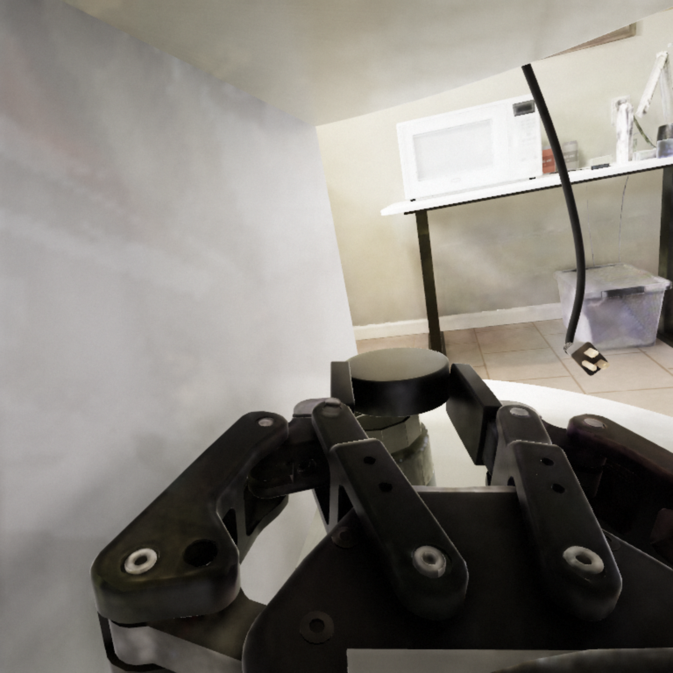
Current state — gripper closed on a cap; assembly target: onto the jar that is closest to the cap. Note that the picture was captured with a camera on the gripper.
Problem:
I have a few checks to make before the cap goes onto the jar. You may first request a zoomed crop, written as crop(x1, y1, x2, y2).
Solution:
crop(260, 260, 530, 530)
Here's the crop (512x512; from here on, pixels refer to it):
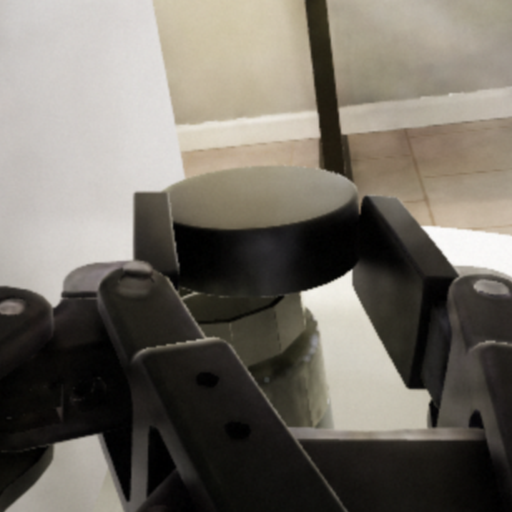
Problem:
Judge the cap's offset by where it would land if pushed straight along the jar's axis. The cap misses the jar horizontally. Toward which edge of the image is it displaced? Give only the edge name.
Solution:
right
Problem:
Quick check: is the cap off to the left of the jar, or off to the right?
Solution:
It's off to the right.
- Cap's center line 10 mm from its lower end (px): (253, 212)
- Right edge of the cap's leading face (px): (359, 246)
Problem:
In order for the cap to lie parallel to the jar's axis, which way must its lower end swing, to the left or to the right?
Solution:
Right
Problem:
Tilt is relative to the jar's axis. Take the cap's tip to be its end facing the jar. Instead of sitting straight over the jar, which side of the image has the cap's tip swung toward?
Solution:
Left
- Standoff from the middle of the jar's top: 5 mm
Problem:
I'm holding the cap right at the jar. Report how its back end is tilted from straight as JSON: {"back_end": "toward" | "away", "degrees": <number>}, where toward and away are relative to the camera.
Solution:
{"back_end": "away", "degrees": 3}
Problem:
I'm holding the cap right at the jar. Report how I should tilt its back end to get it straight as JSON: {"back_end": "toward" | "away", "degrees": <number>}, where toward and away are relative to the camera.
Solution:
{"back_end": "toward", "degrees": 3}
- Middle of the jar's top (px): (213, 279)
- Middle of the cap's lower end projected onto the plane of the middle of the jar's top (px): (260, 274)
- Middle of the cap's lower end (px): (257, 255)
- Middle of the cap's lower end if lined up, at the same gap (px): (210, 261)
